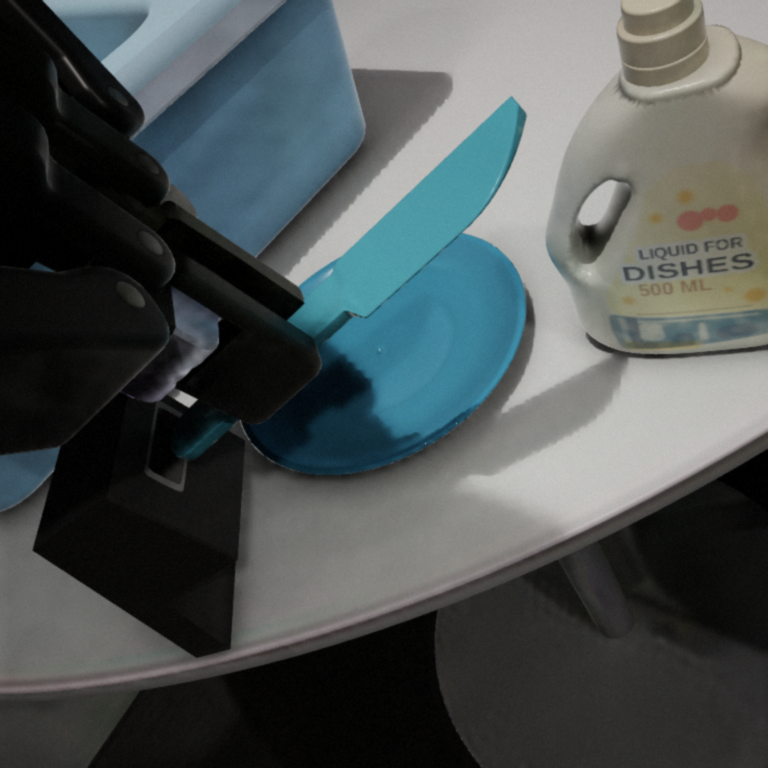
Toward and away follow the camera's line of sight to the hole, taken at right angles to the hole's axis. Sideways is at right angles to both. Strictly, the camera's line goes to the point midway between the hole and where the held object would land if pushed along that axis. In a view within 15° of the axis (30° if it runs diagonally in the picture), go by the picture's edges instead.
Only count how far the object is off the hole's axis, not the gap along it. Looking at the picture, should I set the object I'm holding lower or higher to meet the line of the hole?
higher
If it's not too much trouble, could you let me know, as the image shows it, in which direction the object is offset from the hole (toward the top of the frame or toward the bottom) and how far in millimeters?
Toward the bottom of the frame, 2 mm
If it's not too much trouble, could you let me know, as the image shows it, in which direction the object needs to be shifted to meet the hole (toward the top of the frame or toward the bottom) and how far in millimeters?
Toward the top of the frame, 2 mm
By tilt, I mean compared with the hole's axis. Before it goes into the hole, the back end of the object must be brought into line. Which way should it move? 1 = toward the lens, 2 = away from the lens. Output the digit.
1
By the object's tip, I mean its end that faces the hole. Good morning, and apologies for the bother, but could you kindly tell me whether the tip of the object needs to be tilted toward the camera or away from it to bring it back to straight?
Away
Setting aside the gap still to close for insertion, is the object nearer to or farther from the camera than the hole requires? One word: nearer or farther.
nearer
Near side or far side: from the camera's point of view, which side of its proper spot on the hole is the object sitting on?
Near side
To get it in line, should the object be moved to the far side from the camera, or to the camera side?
To the far side from the camera, 1 mm.
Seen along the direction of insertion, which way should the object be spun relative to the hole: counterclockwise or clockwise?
It should be spun clockwise.
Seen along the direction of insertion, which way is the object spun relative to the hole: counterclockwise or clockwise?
It's spun counterclockwise.
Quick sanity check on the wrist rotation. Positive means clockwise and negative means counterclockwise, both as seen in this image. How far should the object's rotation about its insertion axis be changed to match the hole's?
5°
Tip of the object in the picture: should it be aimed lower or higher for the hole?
higher
